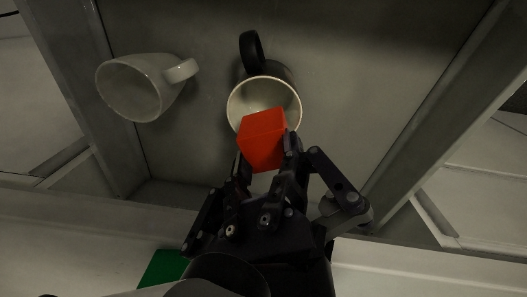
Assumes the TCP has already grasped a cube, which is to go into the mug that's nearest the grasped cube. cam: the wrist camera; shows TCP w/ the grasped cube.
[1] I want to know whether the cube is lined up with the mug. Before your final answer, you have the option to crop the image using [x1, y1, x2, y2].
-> [200, 50, 340, 190]
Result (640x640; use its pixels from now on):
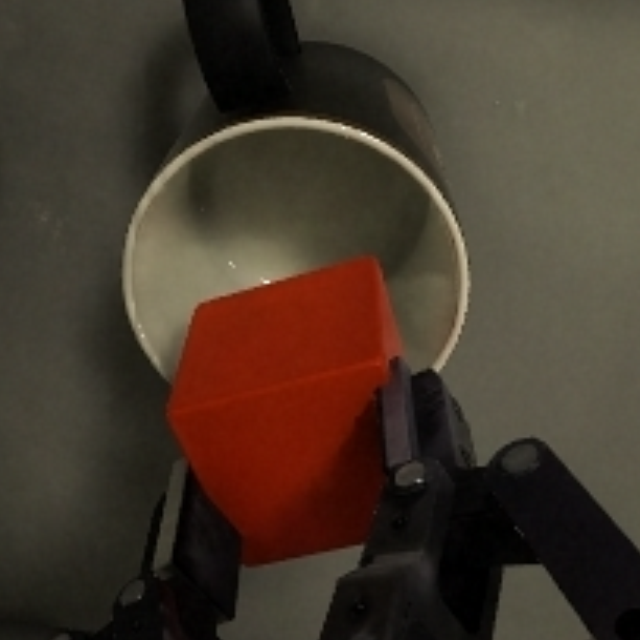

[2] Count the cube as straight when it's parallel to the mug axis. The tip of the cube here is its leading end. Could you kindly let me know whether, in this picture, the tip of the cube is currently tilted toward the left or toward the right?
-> The tip is tilted toward the left.

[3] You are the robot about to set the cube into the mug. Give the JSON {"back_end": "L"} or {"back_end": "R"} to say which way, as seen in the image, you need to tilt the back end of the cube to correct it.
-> {"back_end": "L"}

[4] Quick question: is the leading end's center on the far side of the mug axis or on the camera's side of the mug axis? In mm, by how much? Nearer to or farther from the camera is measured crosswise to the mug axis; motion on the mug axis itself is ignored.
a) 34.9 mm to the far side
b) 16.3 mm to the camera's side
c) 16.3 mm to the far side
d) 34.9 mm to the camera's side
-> c

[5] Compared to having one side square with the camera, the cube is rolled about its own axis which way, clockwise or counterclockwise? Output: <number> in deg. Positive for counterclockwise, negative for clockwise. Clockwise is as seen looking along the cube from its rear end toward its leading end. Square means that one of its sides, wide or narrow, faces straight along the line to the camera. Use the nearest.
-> 19

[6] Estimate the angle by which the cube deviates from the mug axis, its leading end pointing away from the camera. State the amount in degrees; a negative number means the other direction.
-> -1

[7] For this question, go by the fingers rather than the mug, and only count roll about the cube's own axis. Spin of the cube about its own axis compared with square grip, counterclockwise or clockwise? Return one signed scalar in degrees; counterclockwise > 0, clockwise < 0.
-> -14

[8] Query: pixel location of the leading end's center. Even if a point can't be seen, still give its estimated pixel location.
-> (311, 358)

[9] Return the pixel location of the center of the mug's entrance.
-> (293, 297)

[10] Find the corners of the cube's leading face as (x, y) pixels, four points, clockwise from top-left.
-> (194, 302), (375, 251), (420, 409), (257, 448)

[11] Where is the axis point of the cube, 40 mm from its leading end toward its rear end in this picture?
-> (308, 449)

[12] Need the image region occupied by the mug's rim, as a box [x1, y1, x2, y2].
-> [130, 129, 459, 431]

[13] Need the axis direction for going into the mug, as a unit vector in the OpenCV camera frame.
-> [0.07, -0.59, 0.80]

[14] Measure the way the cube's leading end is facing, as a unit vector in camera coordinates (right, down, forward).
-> [0.04, -0.62, 0.79]

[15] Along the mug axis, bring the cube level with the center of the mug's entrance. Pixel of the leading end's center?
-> (312, 354)
